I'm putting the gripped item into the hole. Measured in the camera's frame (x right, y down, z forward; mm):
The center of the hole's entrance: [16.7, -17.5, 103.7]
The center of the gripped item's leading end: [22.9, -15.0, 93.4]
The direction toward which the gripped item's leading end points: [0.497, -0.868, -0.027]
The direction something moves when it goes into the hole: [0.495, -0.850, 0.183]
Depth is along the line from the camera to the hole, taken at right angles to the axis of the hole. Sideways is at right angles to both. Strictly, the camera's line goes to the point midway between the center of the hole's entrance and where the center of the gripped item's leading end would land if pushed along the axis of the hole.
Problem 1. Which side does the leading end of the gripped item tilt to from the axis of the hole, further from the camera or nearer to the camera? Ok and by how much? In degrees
nearer, 12°
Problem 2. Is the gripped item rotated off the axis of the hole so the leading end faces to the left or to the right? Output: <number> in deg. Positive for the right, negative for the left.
1
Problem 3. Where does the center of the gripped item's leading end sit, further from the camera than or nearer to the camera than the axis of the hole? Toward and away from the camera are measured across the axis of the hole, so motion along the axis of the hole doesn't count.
nearer
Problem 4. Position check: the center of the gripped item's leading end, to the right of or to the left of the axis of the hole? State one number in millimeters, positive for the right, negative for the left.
7.5
